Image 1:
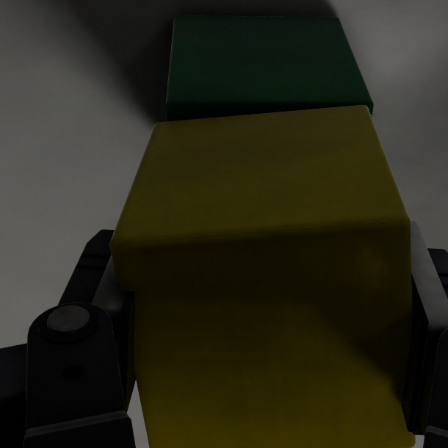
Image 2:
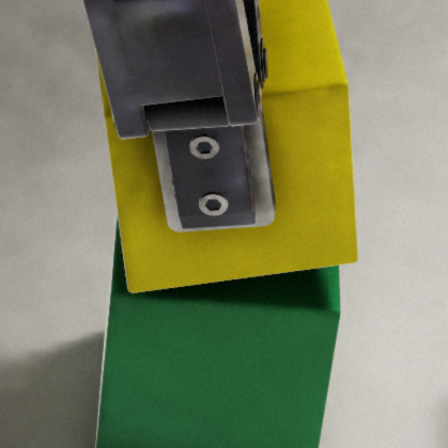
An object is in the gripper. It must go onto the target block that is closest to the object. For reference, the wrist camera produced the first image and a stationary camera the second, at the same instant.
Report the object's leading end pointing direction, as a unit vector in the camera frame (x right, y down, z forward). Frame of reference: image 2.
[0.05, 0.75, 0.65]
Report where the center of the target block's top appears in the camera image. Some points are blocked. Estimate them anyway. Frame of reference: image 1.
(266, 186)
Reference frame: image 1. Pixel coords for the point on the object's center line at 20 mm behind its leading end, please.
(270, 254)
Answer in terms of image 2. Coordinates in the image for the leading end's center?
(230, 205)
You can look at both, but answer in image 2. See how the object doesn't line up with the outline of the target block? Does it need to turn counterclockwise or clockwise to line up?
clockwise
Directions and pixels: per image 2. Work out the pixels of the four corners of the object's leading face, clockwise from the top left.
(109, 149), (325, 121), (359, 264), (128, 295)
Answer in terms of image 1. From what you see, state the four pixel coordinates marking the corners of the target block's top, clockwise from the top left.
(164, 103), (375, 102), (352, 256), (169, 260)
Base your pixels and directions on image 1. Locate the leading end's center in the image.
(269, 205)
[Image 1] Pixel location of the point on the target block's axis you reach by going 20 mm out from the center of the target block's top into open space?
(273, 243)
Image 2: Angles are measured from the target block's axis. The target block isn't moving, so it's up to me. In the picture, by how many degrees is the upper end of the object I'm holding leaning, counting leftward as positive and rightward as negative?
9.7°
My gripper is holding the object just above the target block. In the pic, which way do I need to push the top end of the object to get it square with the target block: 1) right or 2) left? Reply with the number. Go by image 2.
1
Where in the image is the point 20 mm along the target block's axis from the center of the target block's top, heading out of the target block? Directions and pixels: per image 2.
(237, 159)
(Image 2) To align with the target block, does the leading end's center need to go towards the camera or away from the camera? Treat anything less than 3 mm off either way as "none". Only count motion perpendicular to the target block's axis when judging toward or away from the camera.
none
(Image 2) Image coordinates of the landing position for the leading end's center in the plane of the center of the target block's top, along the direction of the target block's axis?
(227, 232)
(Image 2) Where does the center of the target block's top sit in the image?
(228, 233)
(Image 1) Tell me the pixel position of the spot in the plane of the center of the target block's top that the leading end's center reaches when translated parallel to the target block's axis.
(267, 185)
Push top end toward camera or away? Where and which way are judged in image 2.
away
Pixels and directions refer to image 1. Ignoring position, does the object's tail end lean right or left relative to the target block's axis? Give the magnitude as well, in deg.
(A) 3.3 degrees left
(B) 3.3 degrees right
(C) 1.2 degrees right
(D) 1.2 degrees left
A
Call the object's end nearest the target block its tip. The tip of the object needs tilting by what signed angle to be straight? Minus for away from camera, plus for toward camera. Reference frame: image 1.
+10.6°
